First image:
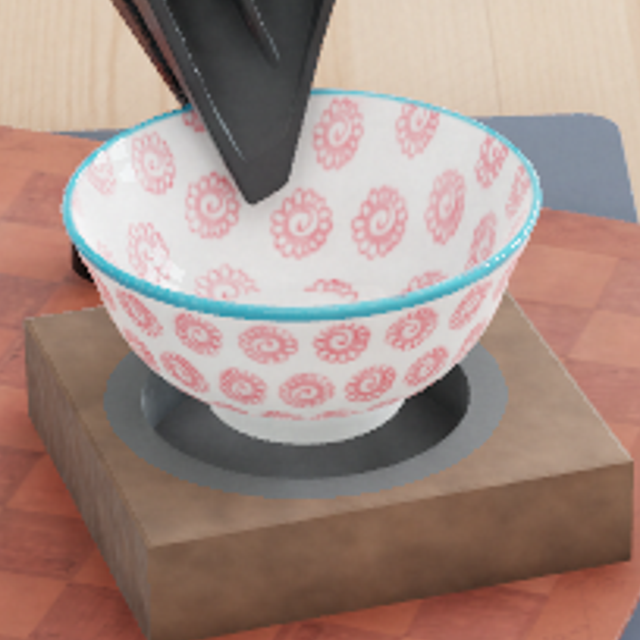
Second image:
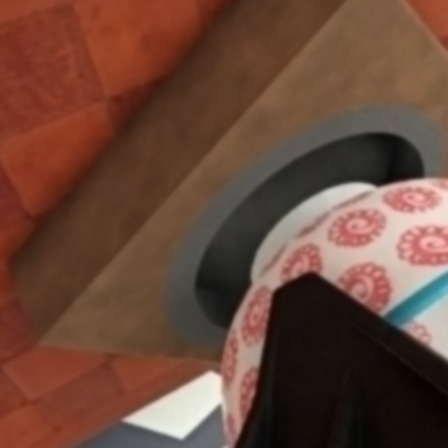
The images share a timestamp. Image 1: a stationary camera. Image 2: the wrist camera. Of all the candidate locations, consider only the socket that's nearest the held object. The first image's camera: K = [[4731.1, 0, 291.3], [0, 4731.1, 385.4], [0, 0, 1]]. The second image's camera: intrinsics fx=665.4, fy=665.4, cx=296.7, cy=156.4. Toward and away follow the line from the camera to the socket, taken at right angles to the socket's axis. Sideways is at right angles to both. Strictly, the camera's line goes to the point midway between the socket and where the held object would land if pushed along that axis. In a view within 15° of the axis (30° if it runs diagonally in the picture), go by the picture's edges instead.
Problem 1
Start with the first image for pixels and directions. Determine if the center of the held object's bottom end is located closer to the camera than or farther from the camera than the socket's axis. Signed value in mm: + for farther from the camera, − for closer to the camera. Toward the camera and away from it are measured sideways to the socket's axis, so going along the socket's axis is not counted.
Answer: -1.4

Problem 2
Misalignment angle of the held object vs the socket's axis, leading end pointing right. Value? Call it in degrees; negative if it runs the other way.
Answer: 0.5

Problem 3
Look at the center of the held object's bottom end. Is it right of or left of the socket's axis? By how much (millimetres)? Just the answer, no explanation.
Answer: right, 0.3 mm
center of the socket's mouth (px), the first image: [305, 394]
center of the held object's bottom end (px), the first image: [306, 396]
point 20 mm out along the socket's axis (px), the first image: [304, 326]
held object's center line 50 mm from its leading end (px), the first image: [301, 223]
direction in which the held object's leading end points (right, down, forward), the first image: [0.03, 0.87, 0.50]
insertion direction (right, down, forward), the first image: [0.02, 0.87, 0.50]
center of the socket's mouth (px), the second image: [317, 239]
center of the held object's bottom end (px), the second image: [319, 241]
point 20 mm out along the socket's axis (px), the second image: [353, 285]
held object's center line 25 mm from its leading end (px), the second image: [364, 300]
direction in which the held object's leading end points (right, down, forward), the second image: [-0.51, -0.63, 0.59]
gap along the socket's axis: 0.3 mm
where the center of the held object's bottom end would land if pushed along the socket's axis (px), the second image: [319, 240]
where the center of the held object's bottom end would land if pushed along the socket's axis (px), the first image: [306, 397]
